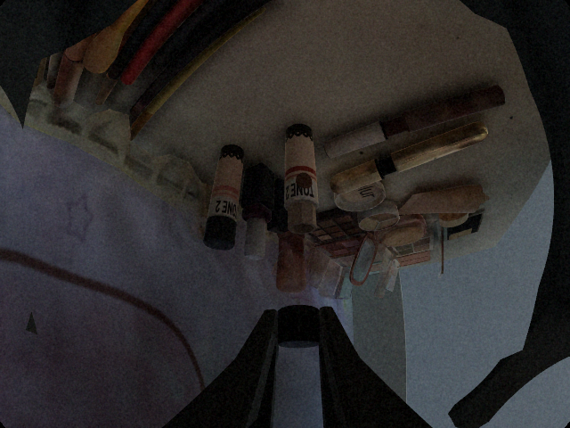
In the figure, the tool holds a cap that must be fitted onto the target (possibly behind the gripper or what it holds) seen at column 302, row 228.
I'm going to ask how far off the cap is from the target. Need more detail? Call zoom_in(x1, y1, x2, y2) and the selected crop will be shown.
zoom_in(150, 180, 370, 400)
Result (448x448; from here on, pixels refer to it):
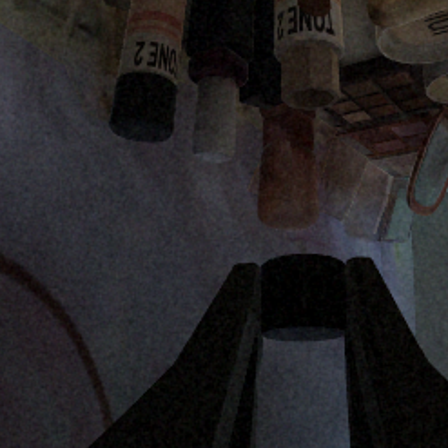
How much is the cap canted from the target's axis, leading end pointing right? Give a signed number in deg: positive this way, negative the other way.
0
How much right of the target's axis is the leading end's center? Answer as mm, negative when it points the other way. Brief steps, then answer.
Leading end at x=303, y=266, target at x=310, y=98
Gap along the axis ≈ 43.1 mm
Pushed straight on, it lands at x=301, y=94
Its miss has a component of 9.3 px left
Scale that way ≈ 3.89 px/mm
Offset = 9.3 / 3.89 = 2.4 mm
Final answer: -2.4
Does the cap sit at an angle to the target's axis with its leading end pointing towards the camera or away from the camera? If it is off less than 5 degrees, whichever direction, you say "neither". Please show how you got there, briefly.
If it were straight, the cap would be seen about 85° from end-on
It's seen about 72° from end-on
Its rear end leans 85 - 72 = 13° towards the camera, so its leading end points away from the camera
Final answer: Away
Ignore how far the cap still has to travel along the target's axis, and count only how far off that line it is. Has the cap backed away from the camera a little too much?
No
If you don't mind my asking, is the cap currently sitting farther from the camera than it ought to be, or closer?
closer
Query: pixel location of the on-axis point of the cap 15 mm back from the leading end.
x=303, y=330
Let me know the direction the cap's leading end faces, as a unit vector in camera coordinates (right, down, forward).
[0.01, -0.75, 0.66]
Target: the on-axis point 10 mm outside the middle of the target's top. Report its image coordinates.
x=311, y=135
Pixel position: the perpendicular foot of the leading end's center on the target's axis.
x=313, y=267
